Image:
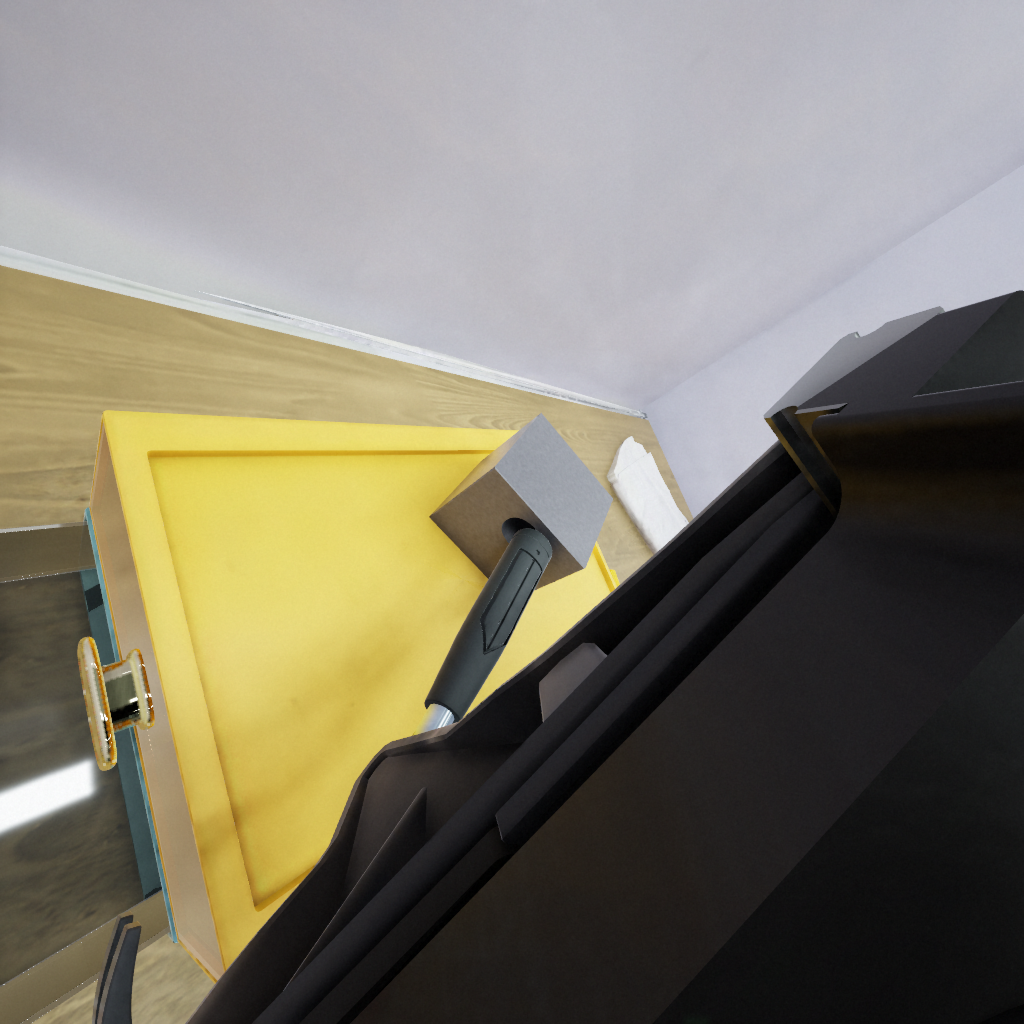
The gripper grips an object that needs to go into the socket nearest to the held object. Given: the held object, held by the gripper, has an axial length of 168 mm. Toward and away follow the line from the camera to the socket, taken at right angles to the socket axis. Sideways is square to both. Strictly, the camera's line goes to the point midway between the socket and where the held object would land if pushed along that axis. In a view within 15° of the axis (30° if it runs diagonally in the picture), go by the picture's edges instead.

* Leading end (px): (534, 542)
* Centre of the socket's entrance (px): (522, 537)
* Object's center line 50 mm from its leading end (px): (486, 629)
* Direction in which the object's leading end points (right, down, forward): [0.37, -0.55, 0.75]
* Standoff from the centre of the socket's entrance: 1 mm
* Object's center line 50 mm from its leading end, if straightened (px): (485, 628)
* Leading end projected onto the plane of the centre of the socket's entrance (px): (535, 541)
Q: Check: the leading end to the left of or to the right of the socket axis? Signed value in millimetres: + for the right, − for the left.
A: 6
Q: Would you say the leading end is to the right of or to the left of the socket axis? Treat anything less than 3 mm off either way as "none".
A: Right
